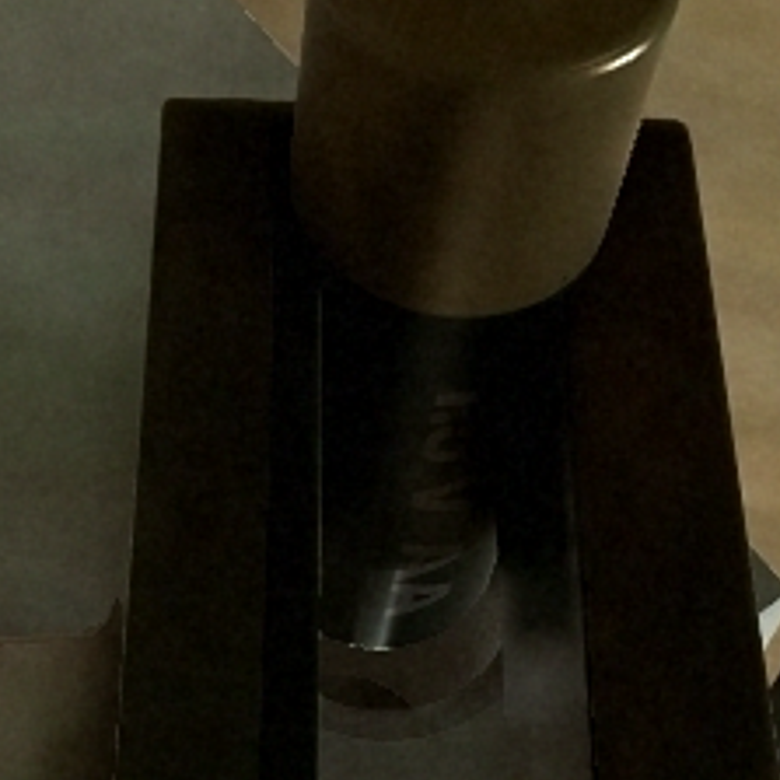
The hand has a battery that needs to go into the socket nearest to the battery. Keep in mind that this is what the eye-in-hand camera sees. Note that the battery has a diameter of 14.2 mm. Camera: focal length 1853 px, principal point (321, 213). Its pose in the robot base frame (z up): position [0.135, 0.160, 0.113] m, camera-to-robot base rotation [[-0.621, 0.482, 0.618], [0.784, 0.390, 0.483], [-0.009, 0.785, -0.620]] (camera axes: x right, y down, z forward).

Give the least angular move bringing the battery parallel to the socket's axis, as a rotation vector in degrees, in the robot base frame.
[0, -1, 0]
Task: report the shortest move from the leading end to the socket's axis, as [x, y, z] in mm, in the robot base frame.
[-0.3, 0.4, 2.0]
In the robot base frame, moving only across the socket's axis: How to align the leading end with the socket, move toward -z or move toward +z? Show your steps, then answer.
Move to the right ≈ 0.8 mm, along [-0.55, 0.81, 0.20]
Move away from the viewer ≈ -1.8 mm, along [-0.11, 0.17, -0.98]
z: 0.8 × 0.2 + -1.8 × -0.98 = 1.9 mm
=> +z
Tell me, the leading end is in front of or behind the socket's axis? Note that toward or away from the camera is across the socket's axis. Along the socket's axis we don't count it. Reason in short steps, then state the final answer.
Leading end at (372, 544), socket at (379, 581)
Gap along the axis ≈ 0.7 mm
Pushed straight in, it lands at (370, 550)
Its miss has a component of 28.3 px away from the viewer
Scale that way ≈ 15.29 px/mm
Offset = 28.3 / 15.29 = 1.9 mm
=> Behind
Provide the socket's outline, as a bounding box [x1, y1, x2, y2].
[243, 464, 514, 710]
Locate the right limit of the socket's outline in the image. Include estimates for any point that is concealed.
(512, 612)
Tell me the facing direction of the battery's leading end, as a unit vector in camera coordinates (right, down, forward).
[-0.08, 0.61, 0.79]
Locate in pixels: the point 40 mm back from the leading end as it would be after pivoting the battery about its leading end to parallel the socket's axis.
(468, 86)
